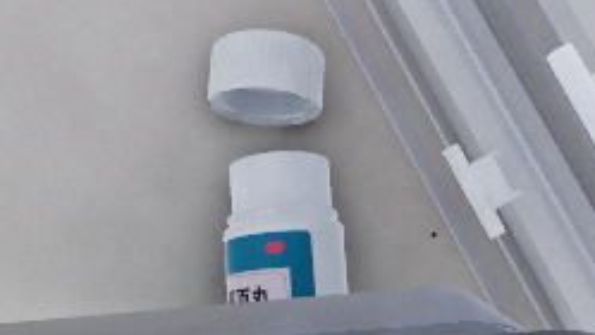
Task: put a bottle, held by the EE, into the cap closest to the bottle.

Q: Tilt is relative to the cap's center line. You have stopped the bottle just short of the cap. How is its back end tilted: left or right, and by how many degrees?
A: Right, 7°
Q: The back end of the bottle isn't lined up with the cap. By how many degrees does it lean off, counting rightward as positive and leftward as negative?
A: +7°
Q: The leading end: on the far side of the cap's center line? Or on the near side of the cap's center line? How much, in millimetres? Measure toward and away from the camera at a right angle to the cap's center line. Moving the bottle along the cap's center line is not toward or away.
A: Unclear from this view: probably between 5.0 mm to the near side and 5.0 mm to the far side. A closer look or another angle would help.
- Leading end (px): [279, 165]
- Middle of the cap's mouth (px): [264, 107]
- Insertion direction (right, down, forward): [0.06, -0.99, 0.16]
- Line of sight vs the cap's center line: 71 degrees
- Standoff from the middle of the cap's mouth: 18.0 mm
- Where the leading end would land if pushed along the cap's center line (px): [282, 110]
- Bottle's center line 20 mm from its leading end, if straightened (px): [274, 228]
